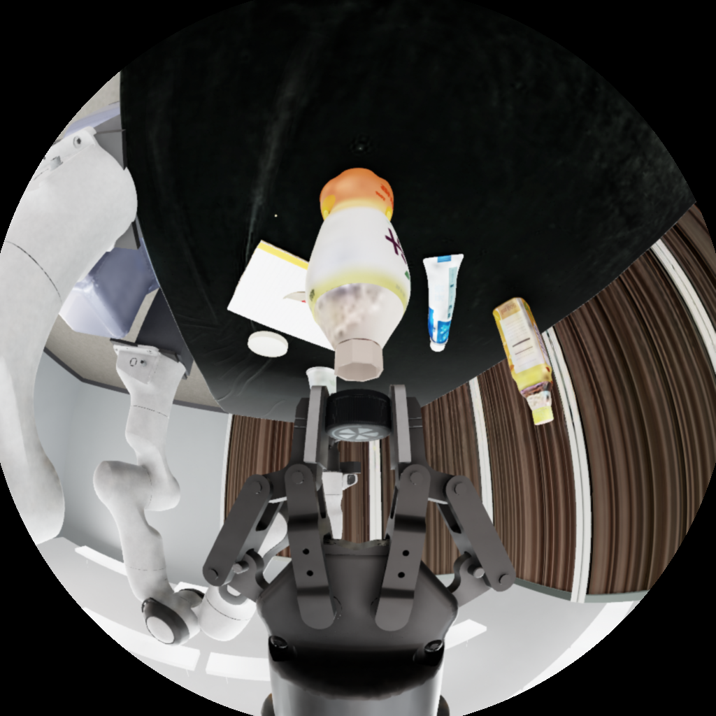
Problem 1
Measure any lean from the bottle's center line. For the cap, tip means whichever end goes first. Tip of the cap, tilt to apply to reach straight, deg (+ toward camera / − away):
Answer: 6°
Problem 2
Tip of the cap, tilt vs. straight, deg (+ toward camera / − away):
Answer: -6°
